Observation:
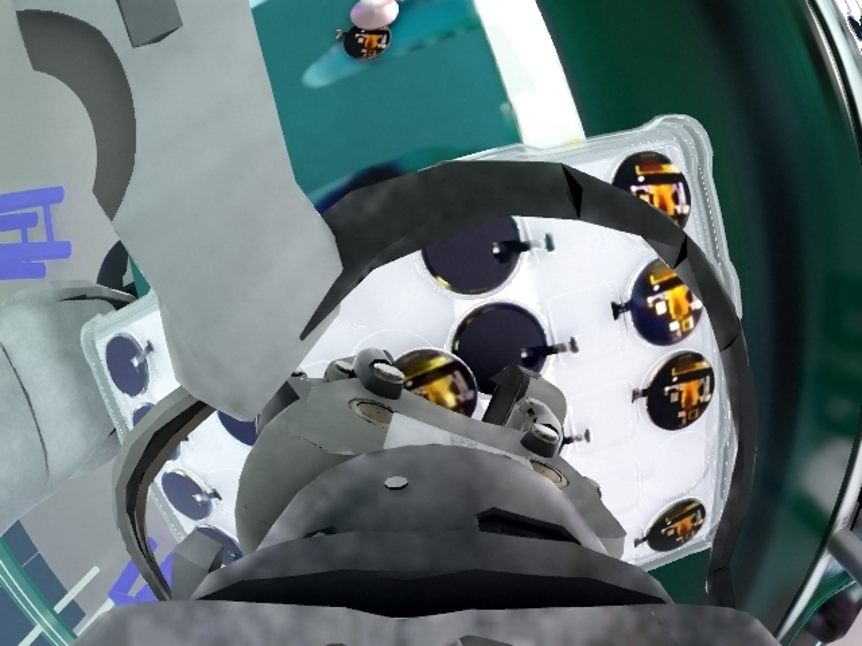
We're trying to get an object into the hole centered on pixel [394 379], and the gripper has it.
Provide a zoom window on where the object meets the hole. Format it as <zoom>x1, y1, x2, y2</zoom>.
<zoom>330, 260, 580, 510</zoom>
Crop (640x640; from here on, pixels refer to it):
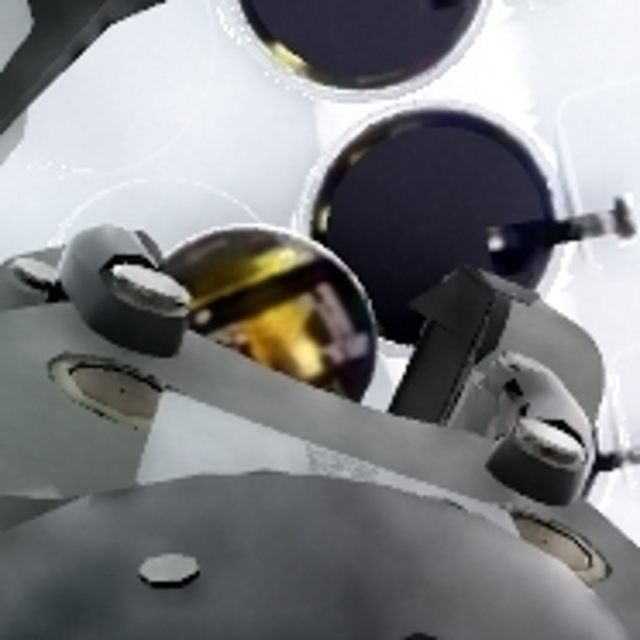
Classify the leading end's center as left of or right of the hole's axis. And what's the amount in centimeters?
Right, 1.75 cm
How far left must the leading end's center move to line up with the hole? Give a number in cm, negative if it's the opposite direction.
1.75
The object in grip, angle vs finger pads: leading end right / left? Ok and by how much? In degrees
Hard to tell from this view: probably between 26.0° left and 11.0° right. I'd look again from closer, or from another side.
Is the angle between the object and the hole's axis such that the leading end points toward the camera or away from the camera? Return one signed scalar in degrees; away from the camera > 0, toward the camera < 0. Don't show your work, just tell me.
-1.4
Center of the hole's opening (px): (165, 305)
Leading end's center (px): (253, 341)
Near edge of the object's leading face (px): (294, 230)
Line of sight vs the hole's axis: 22.9°
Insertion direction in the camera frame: [0.08, -0.21, 0.97]
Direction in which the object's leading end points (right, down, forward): [0.11, -0.23, 0.97]
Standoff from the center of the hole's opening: 0.40 cm
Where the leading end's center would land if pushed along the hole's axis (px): (255, 333)
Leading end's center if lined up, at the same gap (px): (162, 313)
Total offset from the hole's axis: 1.76 cm
